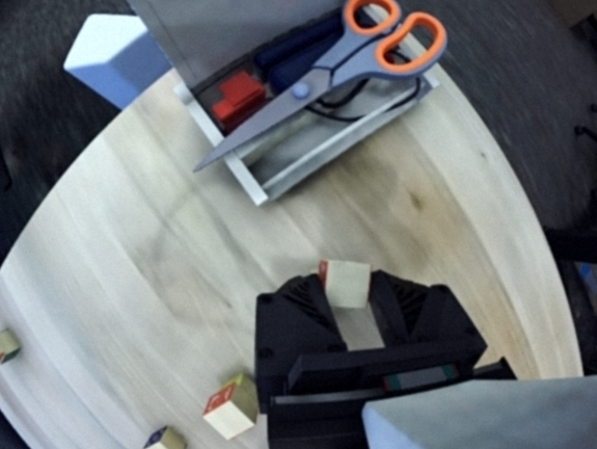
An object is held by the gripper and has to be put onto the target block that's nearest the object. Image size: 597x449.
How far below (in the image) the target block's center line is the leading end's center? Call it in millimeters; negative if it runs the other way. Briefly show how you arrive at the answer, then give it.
Leading end at [337, 280], target block at [334, 292]
Gap along the axis ≈ 2.6 mm
Pushed straight on, it lands at [337, 280]
Its miss has a component of 12.5 px up in the image
Scale that way ≈ 1.31 px/mm
Offset = 12.5 / 1.31 = 9.5 mm
=> -9.5
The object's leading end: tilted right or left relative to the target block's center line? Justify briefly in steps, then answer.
Leading end at [337, 280]
20 mm back along its center line: [344, 283]
If it were straight, that would be at [343, 285]
The difference has a component of 1.3 px right
At about 1.45 px/mm, that's 1.3 / 1.45 = 0.9 mm
Its back end leans asin(0.9 / 20) = 3° that way, so its leading end points left
=> Left
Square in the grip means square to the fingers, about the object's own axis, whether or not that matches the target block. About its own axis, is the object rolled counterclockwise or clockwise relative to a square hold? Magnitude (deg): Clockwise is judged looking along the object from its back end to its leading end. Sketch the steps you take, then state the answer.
Across its leading end, its midline runs from [335, 299] to [339, 261]
Square in the fingers, that would run from [337, 299] to [337, 261]
So it's rolled about 6° clockwise
=> Clockwise, 6 degrees
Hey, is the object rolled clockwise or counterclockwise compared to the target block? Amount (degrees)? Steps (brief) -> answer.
Across its leading end, its midline runs from [335, 299] to [339, 261]
Matched to the target block, that would run from [337, 299] to [337, 261]
So it's rolled about 6° clockwise
=> Clockwise, 6 degrees
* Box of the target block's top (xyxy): [314, 272, 354, 311]
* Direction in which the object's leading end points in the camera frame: [-0.08, 0.01, 1.00]
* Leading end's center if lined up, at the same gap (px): [335, 293]
